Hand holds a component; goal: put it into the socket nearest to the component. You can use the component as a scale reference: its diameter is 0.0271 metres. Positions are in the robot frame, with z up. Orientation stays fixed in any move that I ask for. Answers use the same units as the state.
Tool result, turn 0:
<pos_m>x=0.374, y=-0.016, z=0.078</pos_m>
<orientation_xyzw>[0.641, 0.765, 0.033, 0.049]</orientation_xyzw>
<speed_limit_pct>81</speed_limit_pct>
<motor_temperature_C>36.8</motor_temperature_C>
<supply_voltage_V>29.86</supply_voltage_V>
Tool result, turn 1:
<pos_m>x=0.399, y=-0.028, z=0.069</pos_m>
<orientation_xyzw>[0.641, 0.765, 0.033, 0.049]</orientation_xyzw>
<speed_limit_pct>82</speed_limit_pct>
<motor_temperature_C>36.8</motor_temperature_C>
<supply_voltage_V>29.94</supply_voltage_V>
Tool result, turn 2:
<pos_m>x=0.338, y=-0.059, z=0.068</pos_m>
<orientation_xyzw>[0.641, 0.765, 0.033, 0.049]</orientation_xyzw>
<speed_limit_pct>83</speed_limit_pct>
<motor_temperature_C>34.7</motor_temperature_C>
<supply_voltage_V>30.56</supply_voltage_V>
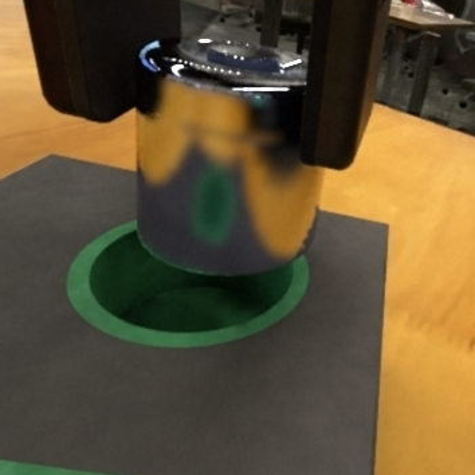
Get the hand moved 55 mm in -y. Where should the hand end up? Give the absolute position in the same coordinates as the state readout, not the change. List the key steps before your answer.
Now at x=0.338, y=-0.059, z=0.068
Move by x=0.000, y=-0.055, z=0.000
x: 0.338 + 0.000 = 0.338
y: -0.059 - 0.055 = -0.114
z: 0.068 + 0.000 = 0.068
So: x=0.338, y=-0.114, z=0.068

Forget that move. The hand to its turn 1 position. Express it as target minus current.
x=0.061, y=0.031, z=0.001
